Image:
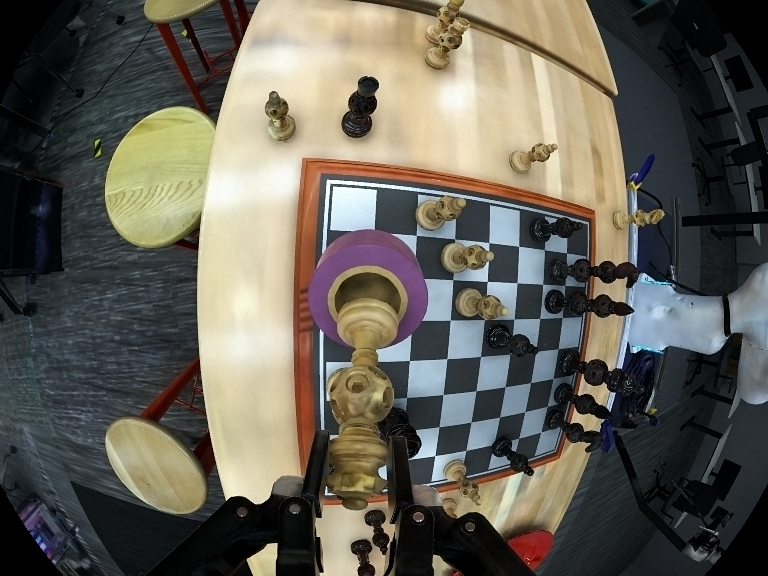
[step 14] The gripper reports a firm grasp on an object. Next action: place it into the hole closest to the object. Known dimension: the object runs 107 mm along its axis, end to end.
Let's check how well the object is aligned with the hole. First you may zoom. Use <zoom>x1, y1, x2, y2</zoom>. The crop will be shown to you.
<zoom>250, 200, 590, 540</zoom>
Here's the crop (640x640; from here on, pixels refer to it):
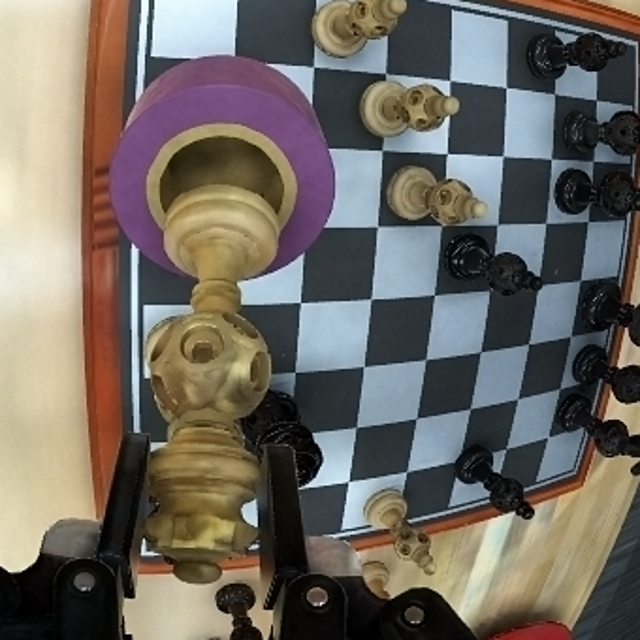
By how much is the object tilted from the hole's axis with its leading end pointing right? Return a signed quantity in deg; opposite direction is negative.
+1
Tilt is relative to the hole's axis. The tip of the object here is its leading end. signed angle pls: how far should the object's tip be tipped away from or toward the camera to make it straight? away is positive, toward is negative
+15°
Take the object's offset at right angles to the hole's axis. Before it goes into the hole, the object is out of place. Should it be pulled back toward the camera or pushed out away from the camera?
Pulled back
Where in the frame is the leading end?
(222, 225)
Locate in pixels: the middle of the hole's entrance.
(221, 194)
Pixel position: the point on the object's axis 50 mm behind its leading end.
(216, 366)
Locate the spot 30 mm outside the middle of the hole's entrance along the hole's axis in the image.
(220, 247)
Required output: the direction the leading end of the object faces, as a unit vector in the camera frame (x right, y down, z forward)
[0.00, -0.67, 0.74]
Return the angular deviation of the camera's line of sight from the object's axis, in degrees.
48 degrees
